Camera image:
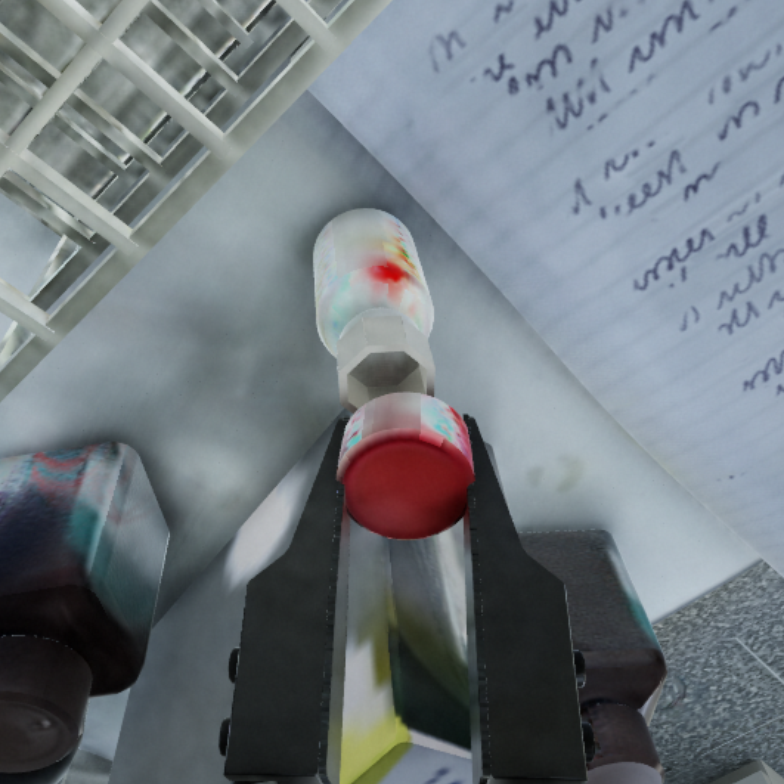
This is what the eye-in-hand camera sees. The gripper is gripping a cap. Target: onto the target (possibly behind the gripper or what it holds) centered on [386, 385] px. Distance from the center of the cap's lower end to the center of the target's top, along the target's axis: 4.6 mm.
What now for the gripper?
Swing the cap's rear end 7° right and 6° farther from the camera, pivoting on its leading end. Move the cap 1.5 mm left and 10.4 mm closer to the camera. Then guide it straight on.
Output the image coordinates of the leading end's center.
(406, 445)
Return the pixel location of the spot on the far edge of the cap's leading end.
(415, 497)
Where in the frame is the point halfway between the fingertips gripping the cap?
(406, 418)
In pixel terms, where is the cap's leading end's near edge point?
(397, 390)
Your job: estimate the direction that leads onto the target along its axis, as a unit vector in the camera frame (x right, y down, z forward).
[-0.09, -0.55, 0.83]
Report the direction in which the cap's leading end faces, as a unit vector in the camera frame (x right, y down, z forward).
[0.05, -0.49, 0.87]
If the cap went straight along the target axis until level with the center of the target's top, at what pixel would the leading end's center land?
(403, 430)
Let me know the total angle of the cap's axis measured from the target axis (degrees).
9
